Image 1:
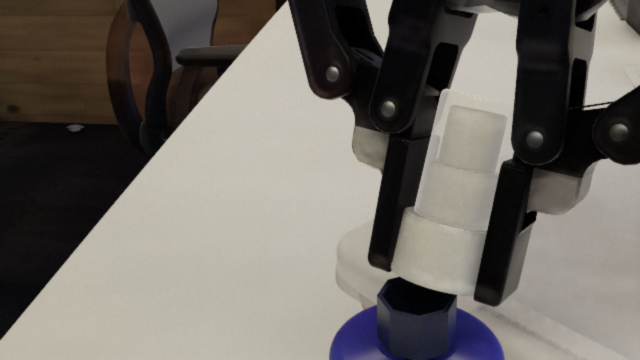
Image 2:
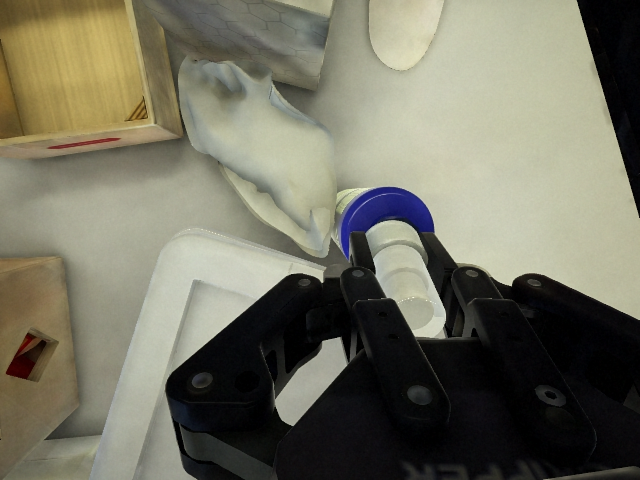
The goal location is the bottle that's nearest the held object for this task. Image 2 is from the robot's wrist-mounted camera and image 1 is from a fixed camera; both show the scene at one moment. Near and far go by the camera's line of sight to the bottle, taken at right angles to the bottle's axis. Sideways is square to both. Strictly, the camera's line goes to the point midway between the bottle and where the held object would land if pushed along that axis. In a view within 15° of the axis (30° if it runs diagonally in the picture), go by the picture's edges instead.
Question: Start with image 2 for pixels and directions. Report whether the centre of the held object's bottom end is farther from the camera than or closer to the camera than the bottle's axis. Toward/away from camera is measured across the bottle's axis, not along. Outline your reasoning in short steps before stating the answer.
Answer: Image 2: leading end at (389, 246), bottle at (398, 239)
Image 1: leading end at (439, 278), bottle at (416, 294)
Let g be the gap along the axis, d the offset away from image 2's camera, and s the offset downward in image 2
s ≈ 5.0 mm
In image 2 it looks -2.2 mm out along the axis: 0.3 g + 0.95 d - 0.05 s = -2.2
In image 1 it looks 4.6 mm out along the axis: 0.83 g + 0.44 d + 0.35 s = 4.6
Solving: g = 5.4 mm, d = -3.8 mm
Final answer: closer
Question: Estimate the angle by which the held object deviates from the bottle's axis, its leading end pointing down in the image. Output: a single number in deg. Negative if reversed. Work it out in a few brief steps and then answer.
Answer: Leading end at (389, 246)
50 mm back along its center line: (414, 320)
If it were straight, that would be at (428, 269)
The difference has a component of 52.7 px down in the image
At about 2.96 px/mm, that's 52.7 / 2.96 = 17.8 mm
Its rear end leans asin(17.8 / 50) = 21° that way, so its leading end points up in the image
Final answer: -21
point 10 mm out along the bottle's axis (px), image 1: (417, 264)
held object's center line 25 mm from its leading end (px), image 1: (460, 191)
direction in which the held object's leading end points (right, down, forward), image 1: [-0.20, 0.97, 0.15]
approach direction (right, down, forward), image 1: [0.05, 0.90, 0.43]
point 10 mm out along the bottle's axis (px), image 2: (404, 242)
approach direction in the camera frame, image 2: [-0.06, -0.13, 0.99]
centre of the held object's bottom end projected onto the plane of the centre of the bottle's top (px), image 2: (386, 245)
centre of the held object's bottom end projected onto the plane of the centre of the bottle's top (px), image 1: (439, 295)
